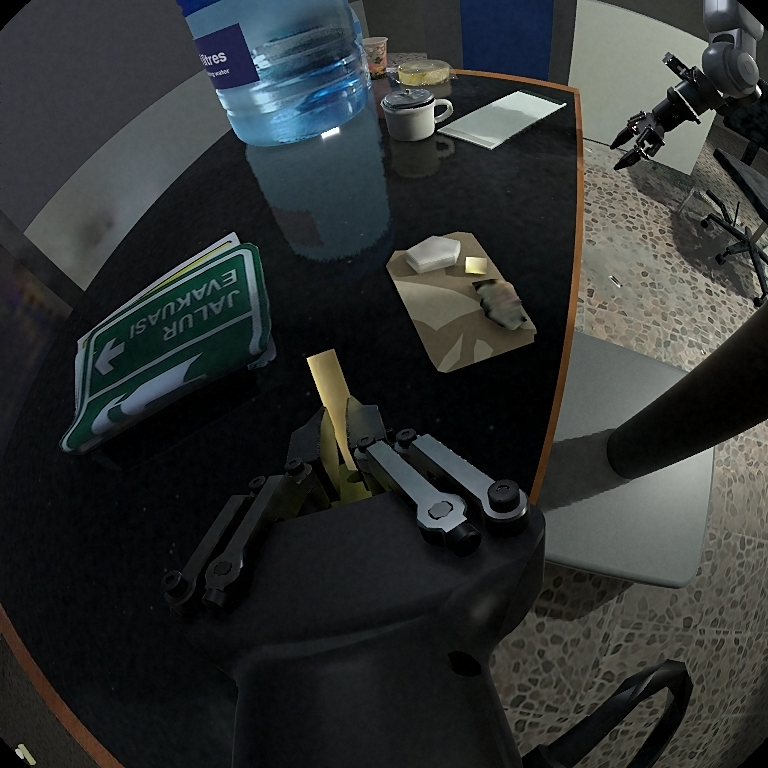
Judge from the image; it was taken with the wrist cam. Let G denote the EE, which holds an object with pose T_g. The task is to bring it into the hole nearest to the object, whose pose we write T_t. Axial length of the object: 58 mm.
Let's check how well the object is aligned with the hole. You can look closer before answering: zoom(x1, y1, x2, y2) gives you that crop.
zoom(280, 360, 440, 520)
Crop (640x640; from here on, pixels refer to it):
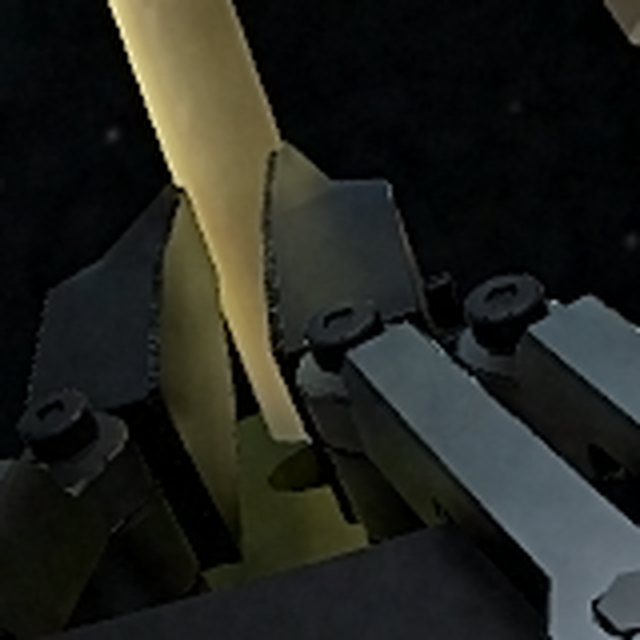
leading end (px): [322, 416]

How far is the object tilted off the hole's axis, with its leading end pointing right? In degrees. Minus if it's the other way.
0
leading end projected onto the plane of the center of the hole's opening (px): [341, 464]

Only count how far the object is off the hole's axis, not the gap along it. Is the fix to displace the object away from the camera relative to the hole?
Yes
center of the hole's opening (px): [338, 456]
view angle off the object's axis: 72°
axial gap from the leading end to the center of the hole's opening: 7 mm

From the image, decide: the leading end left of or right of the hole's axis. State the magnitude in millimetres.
0 mm
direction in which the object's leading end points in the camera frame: [0.32, 0.94, 0.12]
